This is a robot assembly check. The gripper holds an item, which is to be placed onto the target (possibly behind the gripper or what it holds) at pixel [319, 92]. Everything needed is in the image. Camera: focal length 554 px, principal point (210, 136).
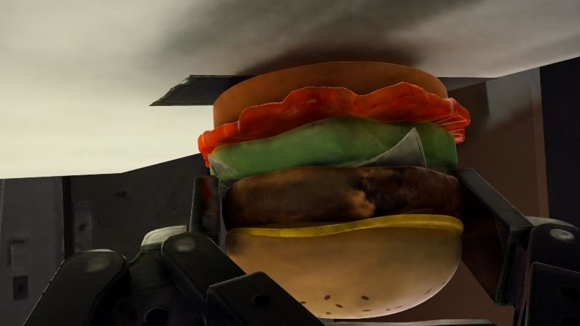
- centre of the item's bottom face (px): (321, 99)
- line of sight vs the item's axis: 73 degrees
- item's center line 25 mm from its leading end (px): (329, 179)

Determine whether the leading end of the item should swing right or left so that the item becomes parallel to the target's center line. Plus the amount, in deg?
0 degrees
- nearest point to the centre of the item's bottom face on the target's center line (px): (321, 111)

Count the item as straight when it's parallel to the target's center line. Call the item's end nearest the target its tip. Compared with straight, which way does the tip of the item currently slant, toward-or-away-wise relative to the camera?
Away from the camera

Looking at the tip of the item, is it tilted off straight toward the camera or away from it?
Away
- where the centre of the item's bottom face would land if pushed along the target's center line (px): (319, 77)
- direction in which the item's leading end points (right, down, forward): [-0.04, -0.97, 0.24]

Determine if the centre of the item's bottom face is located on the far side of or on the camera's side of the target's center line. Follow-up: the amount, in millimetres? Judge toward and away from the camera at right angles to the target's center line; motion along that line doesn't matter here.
28 mm to the camera's side
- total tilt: 8 degrees
